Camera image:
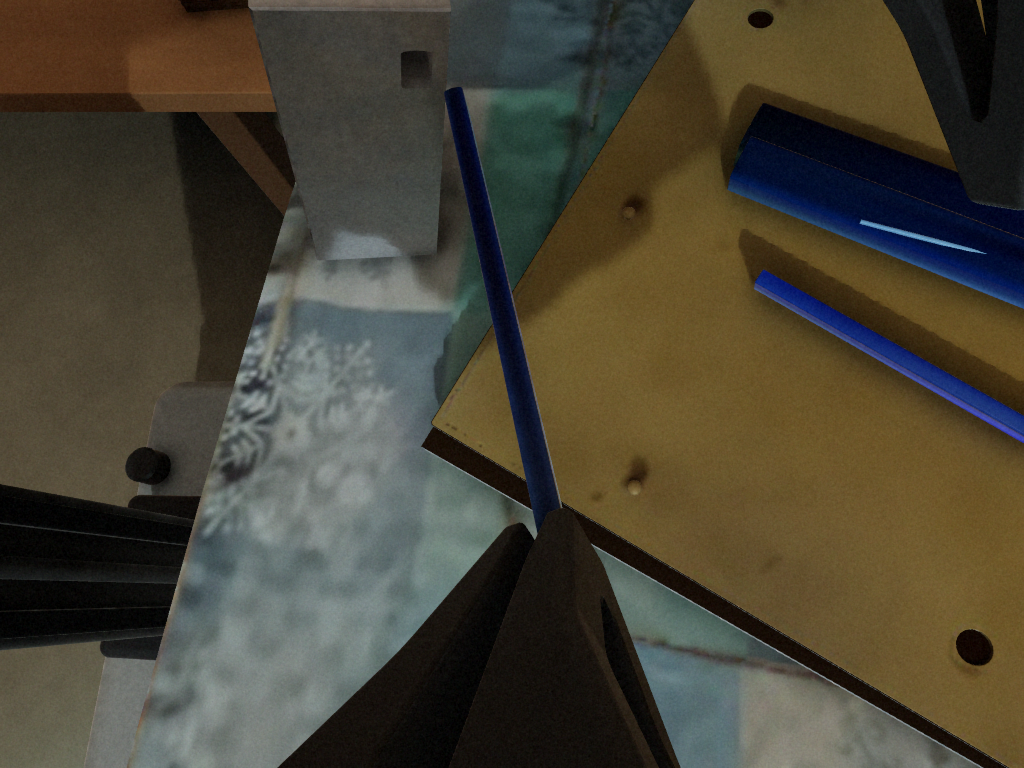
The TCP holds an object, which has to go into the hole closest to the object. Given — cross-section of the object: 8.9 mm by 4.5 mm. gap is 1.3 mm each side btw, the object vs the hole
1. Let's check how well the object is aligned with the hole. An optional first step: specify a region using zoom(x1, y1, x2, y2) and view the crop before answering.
zoom(340, 0, 610, 270)
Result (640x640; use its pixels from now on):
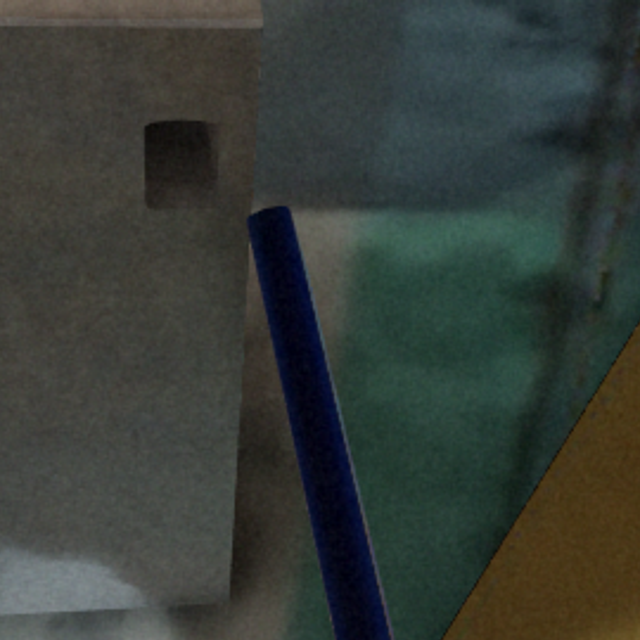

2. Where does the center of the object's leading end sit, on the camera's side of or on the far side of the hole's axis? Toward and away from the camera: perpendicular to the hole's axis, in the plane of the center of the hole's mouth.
Far side

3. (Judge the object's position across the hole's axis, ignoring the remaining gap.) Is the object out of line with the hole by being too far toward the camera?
No

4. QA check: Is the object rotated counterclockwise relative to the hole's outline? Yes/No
Yes

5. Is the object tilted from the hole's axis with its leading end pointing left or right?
Left

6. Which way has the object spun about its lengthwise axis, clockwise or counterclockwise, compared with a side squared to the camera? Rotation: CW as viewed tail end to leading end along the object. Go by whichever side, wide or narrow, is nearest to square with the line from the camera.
Counterclockwise

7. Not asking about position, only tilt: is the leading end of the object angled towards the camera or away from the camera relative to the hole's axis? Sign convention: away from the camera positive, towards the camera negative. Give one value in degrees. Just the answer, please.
10

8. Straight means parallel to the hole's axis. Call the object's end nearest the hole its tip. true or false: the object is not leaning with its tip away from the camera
false

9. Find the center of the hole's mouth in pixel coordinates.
(181, 166)

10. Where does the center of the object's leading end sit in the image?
(276, 243)

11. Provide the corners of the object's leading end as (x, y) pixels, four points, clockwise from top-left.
(243, 213), (288, 200), (308, 273), (266, 285)

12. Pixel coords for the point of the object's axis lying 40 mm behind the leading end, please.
(345, 549)

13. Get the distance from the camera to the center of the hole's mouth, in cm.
17.5 cm

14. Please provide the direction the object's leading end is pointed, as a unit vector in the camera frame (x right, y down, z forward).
[-0.19, -0.86, 0.47]

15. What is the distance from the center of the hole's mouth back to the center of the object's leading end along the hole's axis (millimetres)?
6.1 mm

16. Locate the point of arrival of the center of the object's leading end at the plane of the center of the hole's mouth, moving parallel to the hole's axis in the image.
(270, 194)

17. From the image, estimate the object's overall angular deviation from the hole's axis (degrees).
11°
